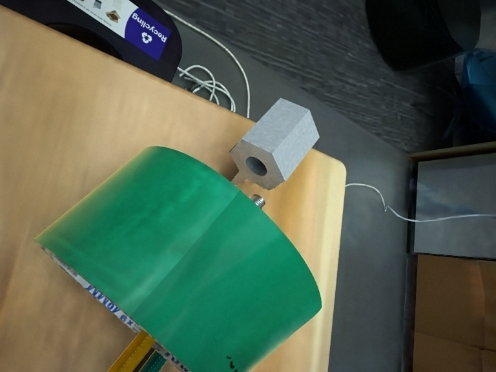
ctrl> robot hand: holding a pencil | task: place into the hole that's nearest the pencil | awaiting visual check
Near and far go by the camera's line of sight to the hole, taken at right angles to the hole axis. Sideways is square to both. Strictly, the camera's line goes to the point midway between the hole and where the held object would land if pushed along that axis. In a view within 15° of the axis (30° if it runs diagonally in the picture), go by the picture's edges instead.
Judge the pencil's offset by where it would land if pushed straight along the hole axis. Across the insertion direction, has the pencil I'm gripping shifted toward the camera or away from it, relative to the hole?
It has shifted away from the camera.

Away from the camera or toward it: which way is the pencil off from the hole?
away

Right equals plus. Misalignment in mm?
12 mm
